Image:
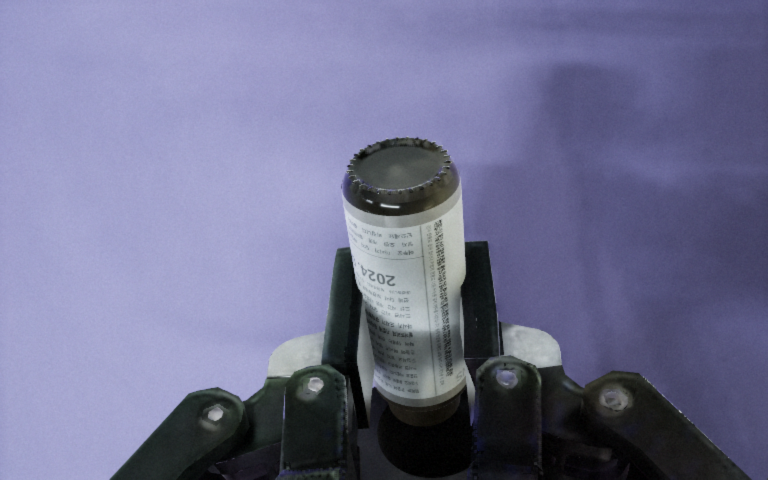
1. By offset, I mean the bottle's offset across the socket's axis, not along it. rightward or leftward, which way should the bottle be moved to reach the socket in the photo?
rightward
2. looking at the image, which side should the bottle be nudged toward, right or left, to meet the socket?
right
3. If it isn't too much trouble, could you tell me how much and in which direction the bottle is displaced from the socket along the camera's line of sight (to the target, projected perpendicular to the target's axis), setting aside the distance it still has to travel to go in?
9.5 mm away from the camera
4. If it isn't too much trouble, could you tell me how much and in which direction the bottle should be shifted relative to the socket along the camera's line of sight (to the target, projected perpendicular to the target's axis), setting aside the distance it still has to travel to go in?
9.5 mm toward the camera
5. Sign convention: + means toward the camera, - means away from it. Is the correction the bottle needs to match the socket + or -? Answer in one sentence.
The correction is +.
